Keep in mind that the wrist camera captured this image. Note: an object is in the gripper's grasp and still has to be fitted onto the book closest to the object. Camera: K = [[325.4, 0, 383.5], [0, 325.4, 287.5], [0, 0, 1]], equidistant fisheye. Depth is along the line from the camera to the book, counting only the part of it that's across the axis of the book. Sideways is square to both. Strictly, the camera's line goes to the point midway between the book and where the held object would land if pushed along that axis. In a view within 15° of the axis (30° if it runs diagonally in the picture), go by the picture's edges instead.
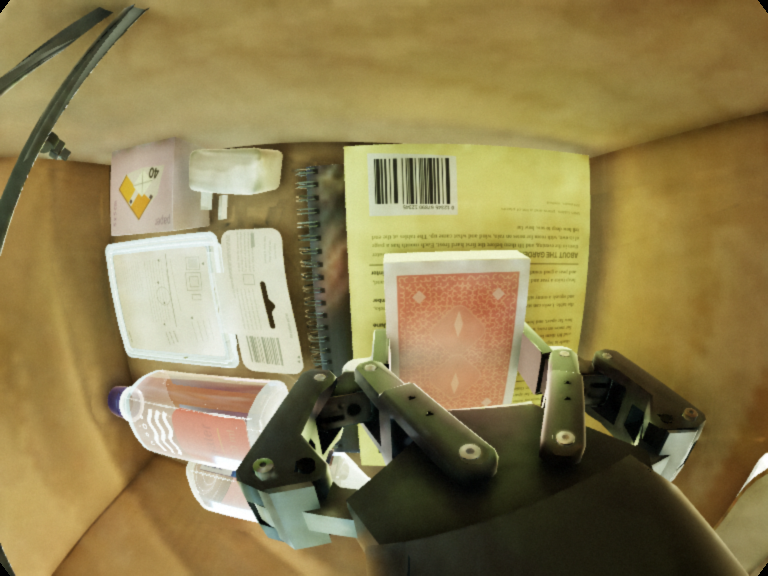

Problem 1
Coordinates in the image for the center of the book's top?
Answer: (475, 330)
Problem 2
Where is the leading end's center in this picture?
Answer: (450, 337)
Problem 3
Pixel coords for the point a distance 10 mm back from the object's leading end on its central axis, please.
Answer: (453, 346)
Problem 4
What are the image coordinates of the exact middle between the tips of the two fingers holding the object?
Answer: (449, 337)
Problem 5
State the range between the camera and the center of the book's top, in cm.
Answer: 18.5 cm
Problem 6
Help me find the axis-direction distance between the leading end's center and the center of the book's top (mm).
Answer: 11
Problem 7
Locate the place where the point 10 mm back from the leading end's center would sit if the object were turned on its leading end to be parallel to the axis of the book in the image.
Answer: (453, 345)
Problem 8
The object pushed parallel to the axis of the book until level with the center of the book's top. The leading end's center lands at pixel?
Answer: (447, 330)
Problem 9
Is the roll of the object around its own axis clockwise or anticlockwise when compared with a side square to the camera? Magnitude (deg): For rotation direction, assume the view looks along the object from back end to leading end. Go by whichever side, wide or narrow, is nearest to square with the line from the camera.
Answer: 20° clockwise
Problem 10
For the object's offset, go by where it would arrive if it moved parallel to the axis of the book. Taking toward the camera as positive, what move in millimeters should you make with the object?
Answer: -8 mm
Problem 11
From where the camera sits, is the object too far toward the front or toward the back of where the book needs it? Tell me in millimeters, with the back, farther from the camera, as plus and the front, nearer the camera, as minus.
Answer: -8 mm
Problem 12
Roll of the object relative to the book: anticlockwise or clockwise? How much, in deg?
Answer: 1° anticlockwise
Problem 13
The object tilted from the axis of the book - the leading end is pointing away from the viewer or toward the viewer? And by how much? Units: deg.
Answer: 5° toward
